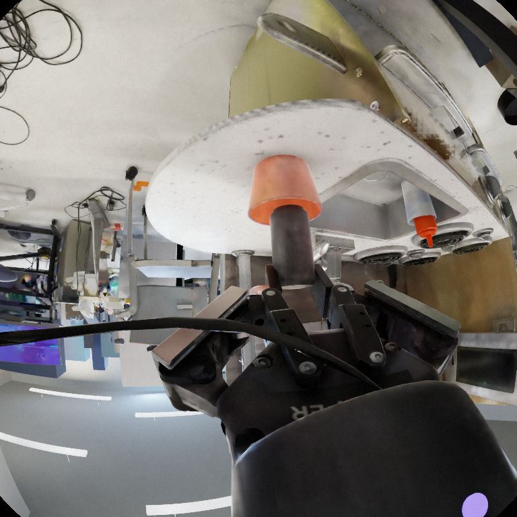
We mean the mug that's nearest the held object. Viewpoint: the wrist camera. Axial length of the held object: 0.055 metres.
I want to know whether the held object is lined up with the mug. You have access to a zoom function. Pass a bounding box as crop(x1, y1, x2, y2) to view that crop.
crop(230, 160, 380, 310)
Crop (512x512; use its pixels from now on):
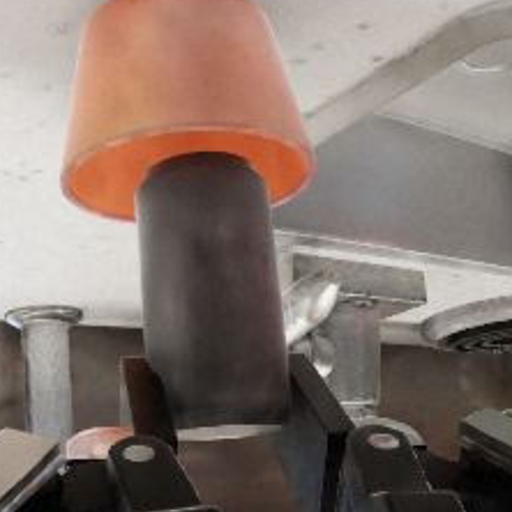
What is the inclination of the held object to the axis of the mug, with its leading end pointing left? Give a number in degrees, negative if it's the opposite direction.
1
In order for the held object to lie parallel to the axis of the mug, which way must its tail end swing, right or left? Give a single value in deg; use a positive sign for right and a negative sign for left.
-1
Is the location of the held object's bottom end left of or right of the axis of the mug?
right
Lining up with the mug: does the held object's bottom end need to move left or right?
left
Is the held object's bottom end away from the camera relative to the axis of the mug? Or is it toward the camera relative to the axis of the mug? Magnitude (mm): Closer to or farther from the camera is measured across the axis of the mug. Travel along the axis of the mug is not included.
8 mm toward
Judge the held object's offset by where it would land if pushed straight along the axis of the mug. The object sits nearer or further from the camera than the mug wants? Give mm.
Nearer, 8 mm.
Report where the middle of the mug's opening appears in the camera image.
(189, 183)
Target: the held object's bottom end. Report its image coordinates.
(199, 175)
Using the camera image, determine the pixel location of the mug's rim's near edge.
(183, 132)
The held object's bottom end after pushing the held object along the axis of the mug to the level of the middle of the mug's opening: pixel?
(198, 169)
